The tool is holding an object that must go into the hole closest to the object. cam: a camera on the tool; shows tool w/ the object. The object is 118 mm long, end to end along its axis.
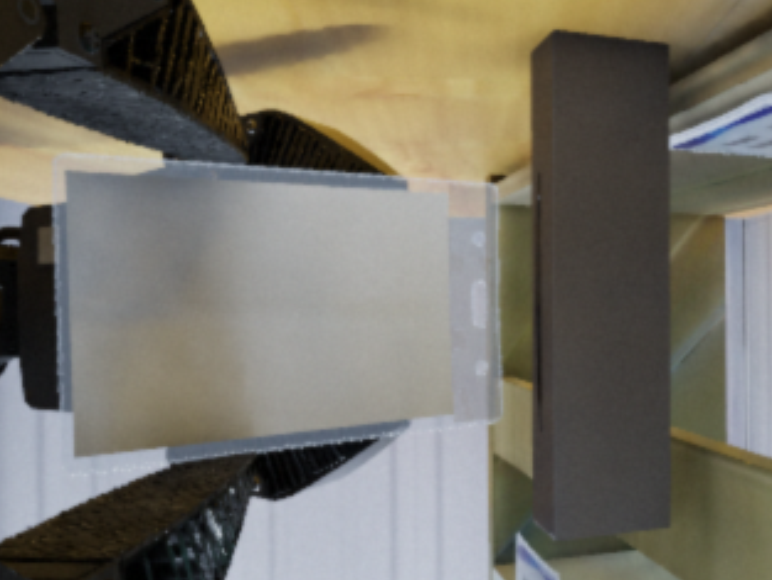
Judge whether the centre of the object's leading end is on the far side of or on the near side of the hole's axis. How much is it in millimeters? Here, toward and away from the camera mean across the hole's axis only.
Can't tell exactly from this view: somewhere between 30 mm to the near side and 19 mm to the near side. I'd look again from closer, or from another side.
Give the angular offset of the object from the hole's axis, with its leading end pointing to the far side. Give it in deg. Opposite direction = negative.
12.4
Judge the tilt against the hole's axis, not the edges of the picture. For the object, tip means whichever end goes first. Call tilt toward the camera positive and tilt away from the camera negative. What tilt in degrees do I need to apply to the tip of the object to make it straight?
+12.4°
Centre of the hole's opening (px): (538, 301)
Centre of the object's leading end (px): (500, 302)
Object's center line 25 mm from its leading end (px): (427, 304)
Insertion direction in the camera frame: [0.95, -0.01, 0.32]
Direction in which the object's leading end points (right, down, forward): [0.86, -0.03, 0.51]
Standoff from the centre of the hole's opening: 21 mm
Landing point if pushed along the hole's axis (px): (561, 302)
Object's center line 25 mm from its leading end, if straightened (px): (421, 303)
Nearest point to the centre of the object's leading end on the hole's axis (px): (481, 302)
